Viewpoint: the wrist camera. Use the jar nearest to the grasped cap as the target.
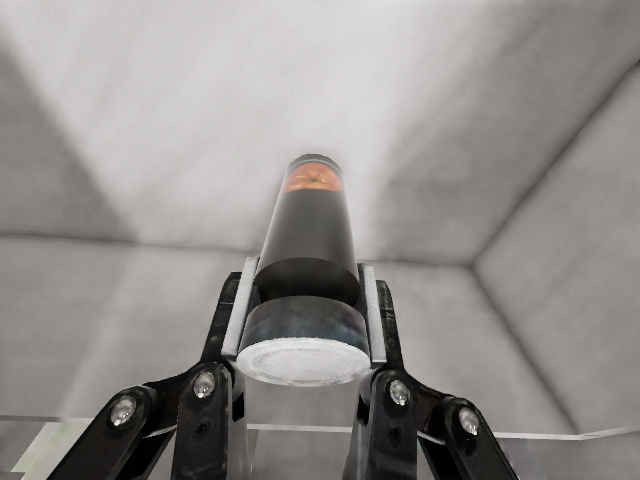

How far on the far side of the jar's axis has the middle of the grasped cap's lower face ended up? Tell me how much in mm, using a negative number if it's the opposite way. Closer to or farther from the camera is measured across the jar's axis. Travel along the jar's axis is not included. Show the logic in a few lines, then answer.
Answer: Leading end at [306, 327], jar at [306, 294]
Gap along the axis ≈ 11.3 mm
Pushed straight on, it lands at [308, 299]
Its miss has a component of 5.0 px away from the camera
Scale that way ≈ 1.5 px/mm
Offset = 5.0 / 1.5 = 3.3 mm
Answer: +3.3
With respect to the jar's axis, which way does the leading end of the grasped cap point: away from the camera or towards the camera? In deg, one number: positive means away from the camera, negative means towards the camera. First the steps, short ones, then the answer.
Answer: Leading end at [306, 327]
10 mm back along its center line: [304, 359]
If it were straight, that would be at [304, 358]
The difference has a component of 0.3 px away from the camera
At about 1.21 px/mm, that's 0.3 / 1.21 = 0.2 mm
Its tail end leans asin(0.2 / 10) = 1° that way, so its leading end points towards the camera
Answer: -1
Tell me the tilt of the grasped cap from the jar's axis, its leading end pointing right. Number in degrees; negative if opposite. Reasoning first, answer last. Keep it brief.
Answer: Leading end at [306, 327]
10 mm back along its center line: [304, 359]
If it were straight, that would be at [304, 358]
The difference has a component of 0.4 px right
At about 3.19 px/mm, that's 0.4 / 3.19 = 0.1 mm
Its tail end leans asin(0.1 / 10) = 1° that way, so its leading end points left
Answer: -1
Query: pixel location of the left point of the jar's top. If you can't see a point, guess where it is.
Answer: [251, 291]
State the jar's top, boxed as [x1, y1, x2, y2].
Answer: [251, 257, 360, 321]
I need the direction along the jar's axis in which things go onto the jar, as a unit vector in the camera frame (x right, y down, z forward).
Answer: [0.02, -0.67, 0.74]
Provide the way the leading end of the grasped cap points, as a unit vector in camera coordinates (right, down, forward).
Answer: [0.00, -0.68, 0.73]
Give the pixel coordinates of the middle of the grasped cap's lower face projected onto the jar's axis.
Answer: [304, 323]
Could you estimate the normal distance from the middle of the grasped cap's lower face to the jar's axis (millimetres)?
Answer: 3.4
